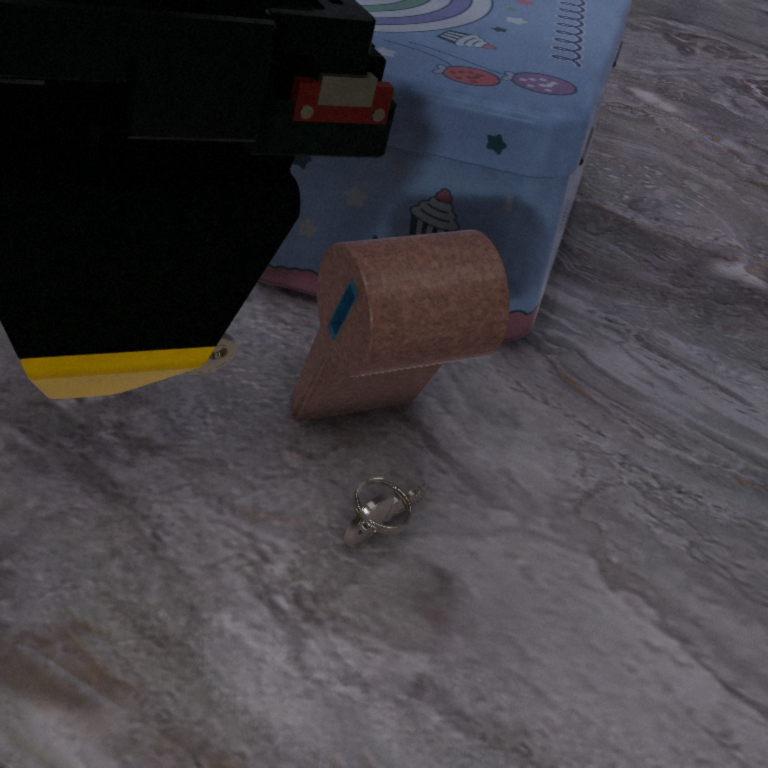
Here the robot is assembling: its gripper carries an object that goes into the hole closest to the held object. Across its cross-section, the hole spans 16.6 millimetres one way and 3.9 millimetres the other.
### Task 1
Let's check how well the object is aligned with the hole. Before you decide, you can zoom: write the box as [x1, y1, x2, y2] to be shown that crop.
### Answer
[160, 250, 400, 490]
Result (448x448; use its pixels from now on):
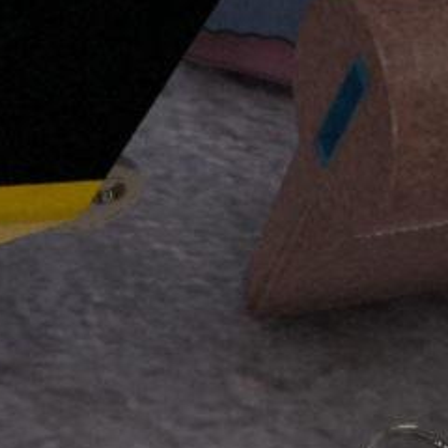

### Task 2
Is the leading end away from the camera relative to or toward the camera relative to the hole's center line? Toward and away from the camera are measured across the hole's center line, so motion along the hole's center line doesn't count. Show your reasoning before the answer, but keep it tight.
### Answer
Leading end at [141, 176], hole at [340, 113]
Gap along the axis ≈ 25.0 mm
Pushed straight in, it lands at [333, 150]
Its miss has a component of 11.6 px away from the camera
Scale that way ≈ 3.08 px/mm
Offset = 11.6 / 3.08 = 3.8 mm
Answer: away

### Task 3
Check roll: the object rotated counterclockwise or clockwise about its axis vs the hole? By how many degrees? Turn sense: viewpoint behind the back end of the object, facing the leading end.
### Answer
counterclockwise, 4°

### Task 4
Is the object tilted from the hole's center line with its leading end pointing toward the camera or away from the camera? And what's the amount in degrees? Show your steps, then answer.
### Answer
If it were straight, the object would be seen about 73° from end-on
It's seen about 87° from end-on
Its back end leans 87 - 73 = 14° away from the camera, so its leading end points toward the camera
Answer: toward, 14°

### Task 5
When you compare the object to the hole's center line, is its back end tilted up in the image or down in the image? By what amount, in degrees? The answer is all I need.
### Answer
down, 8°

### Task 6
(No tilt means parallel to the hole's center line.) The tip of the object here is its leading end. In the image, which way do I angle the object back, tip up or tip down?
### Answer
Tip down

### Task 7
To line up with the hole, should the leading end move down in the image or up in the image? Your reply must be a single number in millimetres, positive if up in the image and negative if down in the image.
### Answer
4.4

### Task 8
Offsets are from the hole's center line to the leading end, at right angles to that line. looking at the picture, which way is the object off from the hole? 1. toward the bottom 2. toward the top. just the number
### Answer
1

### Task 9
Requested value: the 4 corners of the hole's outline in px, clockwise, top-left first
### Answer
[354, 62], [364, 90], [327, 161], [318, 134]

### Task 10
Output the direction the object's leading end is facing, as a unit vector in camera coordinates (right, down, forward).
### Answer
[0.94, -0.27, 0.18]

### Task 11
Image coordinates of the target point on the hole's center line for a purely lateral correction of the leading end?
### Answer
[145, 138]
